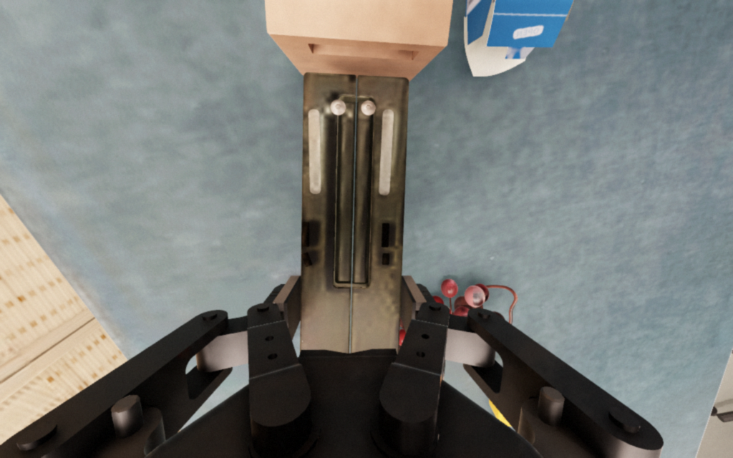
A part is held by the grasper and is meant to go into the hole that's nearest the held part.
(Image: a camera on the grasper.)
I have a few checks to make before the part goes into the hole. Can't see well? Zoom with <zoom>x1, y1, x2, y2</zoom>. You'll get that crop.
<zoom>140, 0, 580, 440</zoom>
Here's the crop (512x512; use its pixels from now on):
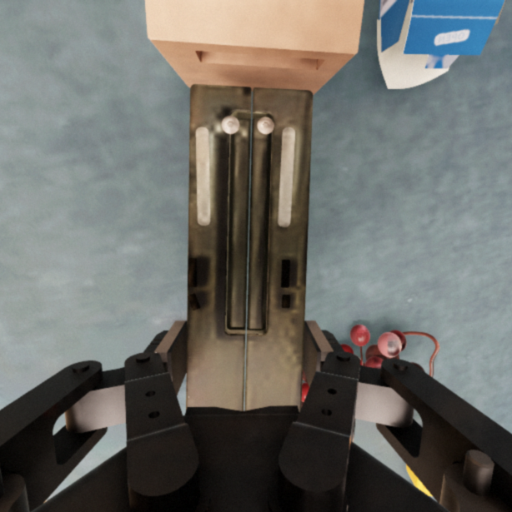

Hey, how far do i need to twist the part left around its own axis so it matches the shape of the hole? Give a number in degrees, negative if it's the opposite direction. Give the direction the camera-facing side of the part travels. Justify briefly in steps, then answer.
Across its leading end, its midline runs from [193, 91] to [310, 98]
Matched to the hole, that would run from [192, 91] to [310, 98]
So it's rolled about 1° left
Answer: -1

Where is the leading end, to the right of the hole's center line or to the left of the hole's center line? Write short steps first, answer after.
Leading end at [252, 94], hole at [260, 61]
Gap along the axis ≈ 13.8 mm
Pushed straight in, it lands at [253, 60]
Its miss has a component of 7.1 px left
Scale that way ≈ 2.19 px/mm
Offset = 7.1 / 2.19 = 3.2 mm
Answer: left

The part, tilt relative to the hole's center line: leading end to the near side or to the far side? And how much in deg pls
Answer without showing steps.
far side, 16°

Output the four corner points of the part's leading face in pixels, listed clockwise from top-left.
[189, 82], [313, 89], [307, 105], [195, 100]

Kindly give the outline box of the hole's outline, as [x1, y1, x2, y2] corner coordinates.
[194, 50, 325, 70]

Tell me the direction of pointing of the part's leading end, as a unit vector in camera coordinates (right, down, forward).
[0.03, -1.00, -0.06]

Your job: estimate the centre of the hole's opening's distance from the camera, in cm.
16.5 cm
